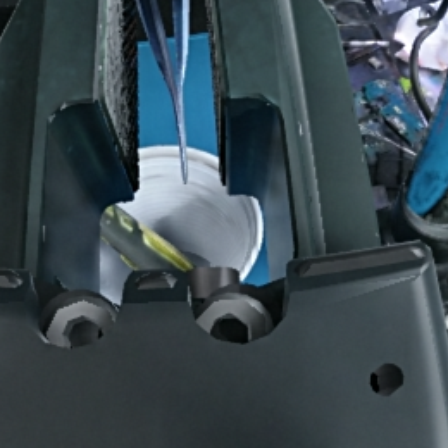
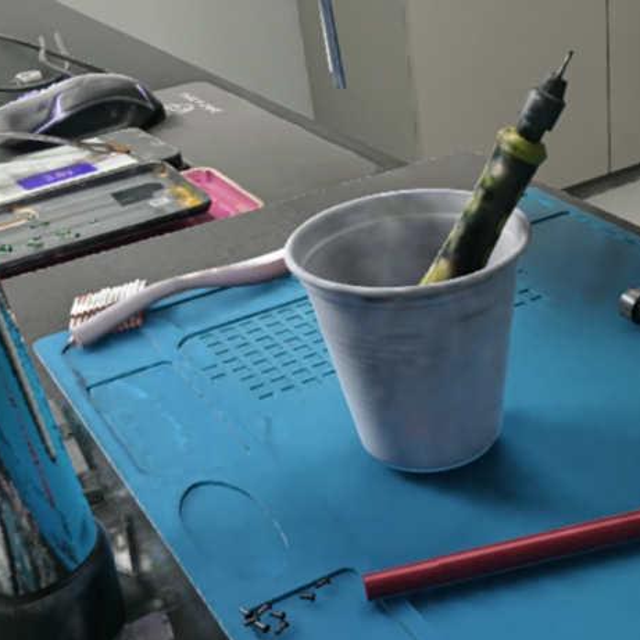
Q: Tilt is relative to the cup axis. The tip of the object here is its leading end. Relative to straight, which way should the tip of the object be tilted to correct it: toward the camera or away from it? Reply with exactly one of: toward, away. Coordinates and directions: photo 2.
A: away

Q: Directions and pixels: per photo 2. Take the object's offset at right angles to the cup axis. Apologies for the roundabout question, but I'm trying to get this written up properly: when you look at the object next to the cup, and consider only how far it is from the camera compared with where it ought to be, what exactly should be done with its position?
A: Move it closer to the camera

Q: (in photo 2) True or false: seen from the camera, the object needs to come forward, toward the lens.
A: True

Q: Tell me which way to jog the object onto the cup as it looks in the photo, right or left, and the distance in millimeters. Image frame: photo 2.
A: Right, 13.5 millimeters
